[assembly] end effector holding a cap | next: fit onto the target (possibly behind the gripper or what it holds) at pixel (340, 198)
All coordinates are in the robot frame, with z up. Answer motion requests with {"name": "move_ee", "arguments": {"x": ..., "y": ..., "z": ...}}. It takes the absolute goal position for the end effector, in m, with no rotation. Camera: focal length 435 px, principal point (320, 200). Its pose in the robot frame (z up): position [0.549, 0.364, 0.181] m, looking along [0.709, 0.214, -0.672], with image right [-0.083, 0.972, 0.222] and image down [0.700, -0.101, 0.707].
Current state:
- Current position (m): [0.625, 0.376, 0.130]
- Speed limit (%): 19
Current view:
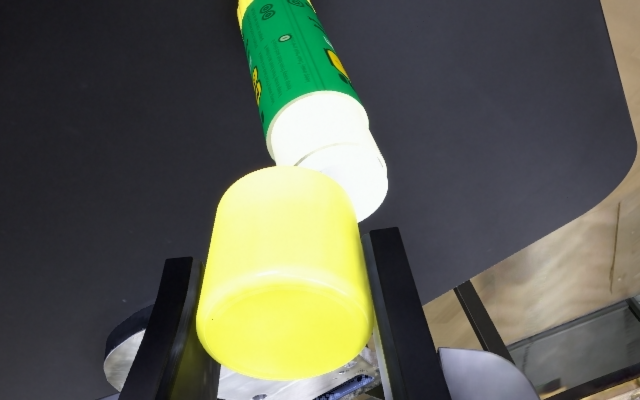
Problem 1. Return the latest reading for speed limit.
19%
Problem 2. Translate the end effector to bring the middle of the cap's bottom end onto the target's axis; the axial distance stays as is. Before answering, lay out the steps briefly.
Now at [0.625, 0.376, 0.130]
Move by [0.002, 0.015, 0.000]
x: 0.625 + 0.002 = 0.627
y: 0.376 + 0.015 = 0.391
z: 0.130 + 0.000 = 0.130
Final answer: {"name": "move_ee", "arguments": {"x": 0.627, "y": 0.391, "z": 0.130}}
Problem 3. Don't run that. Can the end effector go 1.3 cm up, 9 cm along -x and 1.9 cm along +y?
{"name": "move_ee", "arguments": {"x": 0.535, "y": 0.395, "z": 0.143}}
